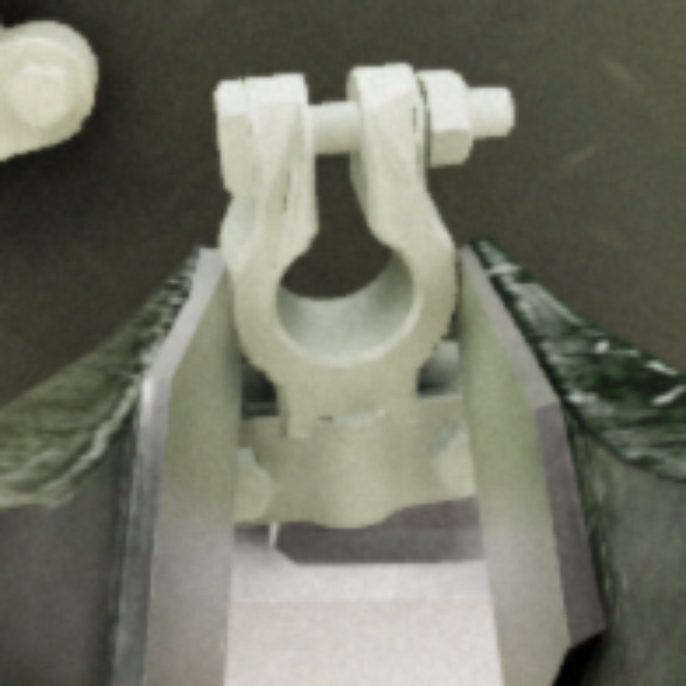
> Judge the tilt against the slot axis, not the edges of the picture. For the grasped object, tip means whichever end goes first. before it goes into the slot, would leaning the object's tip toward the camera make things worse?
yes

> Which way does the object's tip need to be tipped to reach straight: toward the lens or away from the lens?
Away from the lens, by 10°.

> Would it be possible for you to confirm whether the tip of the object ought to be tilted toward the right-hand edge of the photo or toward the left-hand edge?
It ought to be tilted toward the left-hand edge.

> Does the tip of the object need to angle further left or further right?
Further left

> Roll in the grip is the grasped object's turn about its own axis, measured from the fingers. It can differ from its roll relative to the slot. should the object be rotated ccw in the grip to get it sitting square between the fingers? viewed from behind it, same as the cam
no

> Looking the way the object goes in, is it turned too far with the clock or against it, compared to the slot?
Against it

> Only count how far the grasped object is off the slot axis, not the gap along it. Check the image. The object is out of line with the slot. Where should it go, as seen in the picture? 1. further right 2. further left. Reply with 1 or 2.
1
